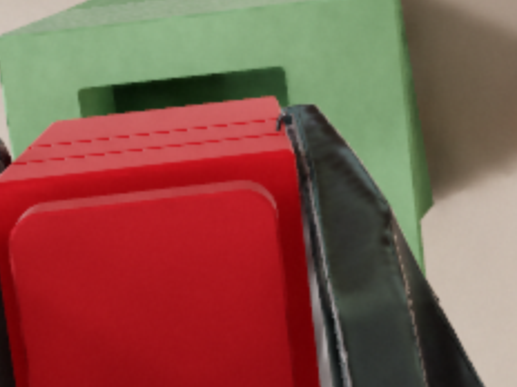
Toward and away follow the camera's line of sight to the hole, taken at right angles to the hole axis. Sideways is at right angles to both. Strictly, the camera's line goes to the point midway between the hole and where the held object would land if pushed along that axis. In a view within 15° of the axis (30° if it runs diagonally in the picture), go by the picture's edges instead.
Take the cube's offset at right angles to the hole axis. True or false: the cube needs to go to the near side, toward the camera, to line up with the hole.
False
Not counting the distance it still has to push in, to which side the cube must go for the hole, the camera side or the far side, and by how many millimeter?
To the far side, 2 mm.
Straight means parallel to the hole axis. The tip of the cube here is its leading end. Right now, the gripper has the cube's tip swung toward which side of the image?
Left
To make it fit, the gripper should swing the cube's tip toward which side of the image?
Right
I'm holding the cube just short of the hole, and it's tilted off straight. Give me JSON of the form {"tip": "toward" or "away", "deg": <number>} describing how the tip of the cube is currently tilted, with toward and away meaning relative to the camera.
{"tip": "away", "deg": 4}
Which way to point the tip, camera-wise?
Toward the camera.
